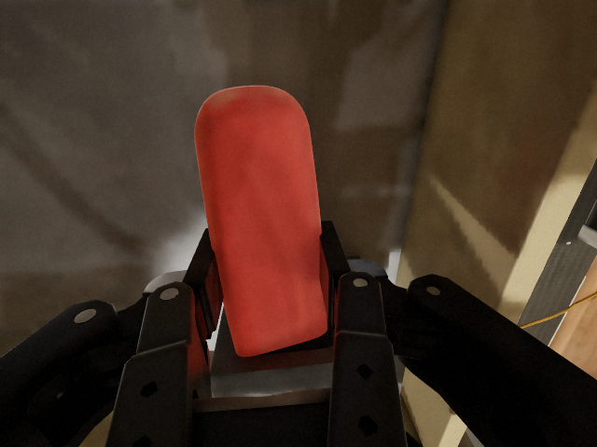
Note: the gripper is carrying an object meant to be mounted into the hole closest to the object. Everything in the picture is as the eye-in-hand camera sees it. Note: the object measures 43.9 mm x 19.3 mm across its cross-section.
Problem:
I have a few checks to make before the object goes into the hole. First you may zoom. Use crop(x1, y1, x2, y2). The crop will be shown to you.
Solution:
crop(70, 50, 440, 420)
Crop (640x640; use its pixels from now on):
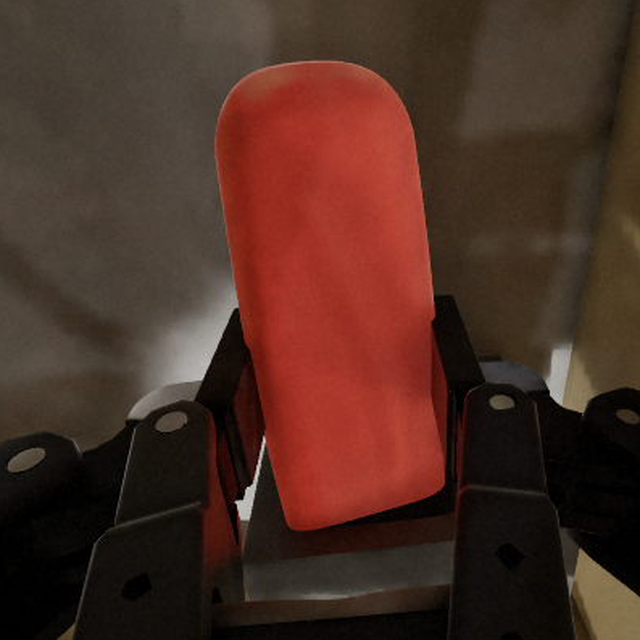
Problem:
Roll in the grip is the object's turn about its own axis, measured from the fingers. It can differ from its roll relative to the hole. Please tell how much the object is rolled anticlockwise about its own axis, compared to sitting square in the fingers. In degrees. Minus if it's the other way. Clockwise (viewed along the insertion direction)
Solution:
12
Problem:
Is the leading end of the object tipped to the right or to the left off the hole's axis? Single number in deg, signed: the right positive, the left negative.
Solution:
1
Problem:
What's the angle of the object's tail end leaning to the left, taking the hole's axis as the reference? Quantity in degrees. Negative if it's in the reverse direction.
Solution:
1
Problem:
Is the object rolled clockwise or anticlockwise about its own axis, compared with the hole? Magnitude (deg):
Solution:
Anticlockwise, 11°
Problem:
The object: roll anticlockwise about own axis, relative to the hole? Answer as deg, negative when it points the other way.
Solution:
11
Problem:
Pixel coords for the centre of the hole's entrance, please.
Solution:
(380,489)
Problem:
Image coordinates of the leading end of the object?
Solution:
(364,487)
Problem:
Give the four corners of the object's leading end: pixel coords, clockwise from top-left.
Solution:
(281,482), (427,442), (451,492), (287,540)
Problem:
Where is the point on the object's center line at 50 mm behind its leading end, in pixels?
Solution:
(341,334)
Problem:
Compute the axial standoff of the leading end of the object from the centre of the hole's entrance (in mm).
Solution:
1 mm
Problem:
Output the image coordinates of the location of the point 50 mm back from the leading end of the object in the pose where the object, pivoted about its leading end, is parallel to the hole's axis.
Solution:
(346,334)
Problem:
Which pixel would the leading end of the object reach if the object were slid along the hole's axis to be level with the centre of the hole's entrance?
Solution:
(364,489)
